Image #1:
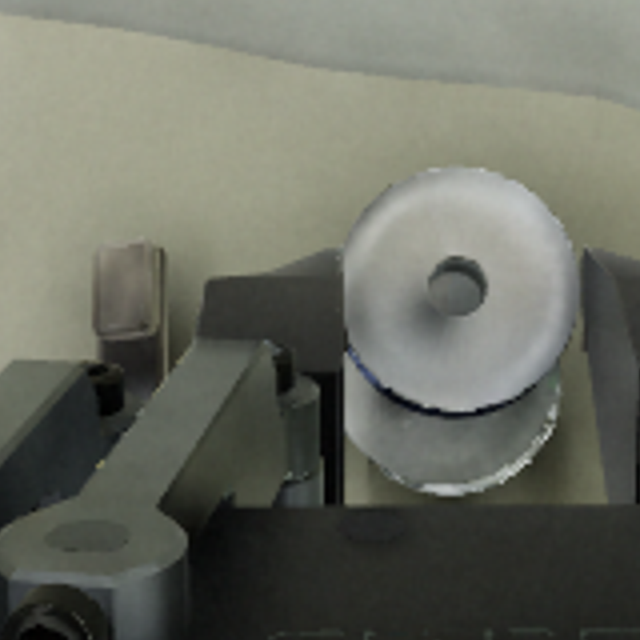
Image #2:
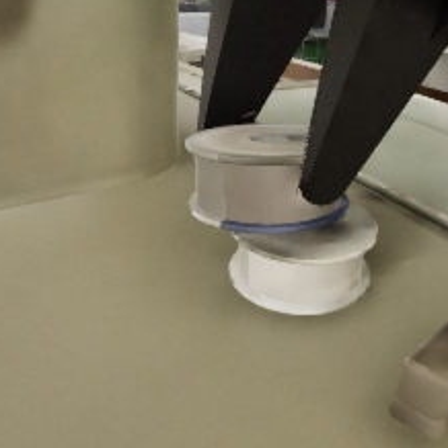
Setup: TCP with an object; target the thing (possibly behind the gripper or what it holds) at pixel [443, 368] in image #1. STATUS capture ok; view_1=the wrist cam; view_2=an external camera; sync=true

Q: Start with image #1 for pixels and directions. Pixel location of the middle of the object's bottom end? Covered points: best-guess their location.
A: x=453, y=301

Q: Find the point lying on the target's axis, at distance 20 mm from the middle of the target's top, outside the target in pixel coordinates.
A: x=430, y=340

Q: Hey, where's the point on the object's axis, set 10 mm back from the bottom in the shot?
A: x=457, y=287

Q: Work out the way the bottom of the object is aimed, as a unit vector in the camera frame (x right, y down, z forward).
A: [-0.02, 0.22, 0.98]

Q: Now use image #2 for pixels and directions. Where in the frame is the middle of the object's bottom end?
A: x=268, y=203

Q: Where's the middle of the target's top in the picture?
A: x=304, y=219

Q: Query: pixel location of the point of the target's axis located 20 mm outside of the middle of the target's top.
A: x=313, y=105

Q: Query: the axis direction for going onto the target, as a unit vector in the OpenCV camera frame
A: [-0.08, 0.91, 0.40]

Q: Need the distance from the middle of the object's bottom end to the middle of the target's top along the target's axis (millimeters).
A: 4.3 mm

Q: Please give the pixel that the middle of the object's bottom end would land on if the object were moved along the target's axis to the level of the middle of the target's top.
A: x=267, y=227

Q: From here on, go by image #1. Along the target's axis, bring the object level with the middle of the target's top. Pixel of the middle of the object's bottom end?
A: x=455, y=308

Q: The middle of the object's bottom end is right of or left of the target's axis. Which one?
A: right

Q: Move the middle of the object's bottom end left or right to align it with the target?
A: left

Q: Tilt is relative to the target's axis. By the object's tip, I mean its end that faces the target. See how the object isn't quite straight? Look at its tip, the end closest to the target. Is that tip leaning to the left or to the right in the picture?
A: Left

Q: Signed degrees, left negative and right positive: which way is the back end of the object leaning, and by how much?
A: +6°

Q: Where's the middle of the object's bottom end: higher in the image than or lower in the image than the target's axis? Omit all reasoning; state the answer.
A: higher

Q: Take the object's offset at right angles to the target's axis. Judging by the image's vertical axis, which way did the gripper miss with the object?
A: Up

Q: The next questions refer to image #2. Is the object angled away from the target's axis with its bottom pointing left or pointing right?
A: right

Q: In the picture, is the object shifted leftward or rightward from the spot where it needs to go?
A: It's shifted leftward.

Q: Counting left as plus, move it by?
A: -6.0 mm
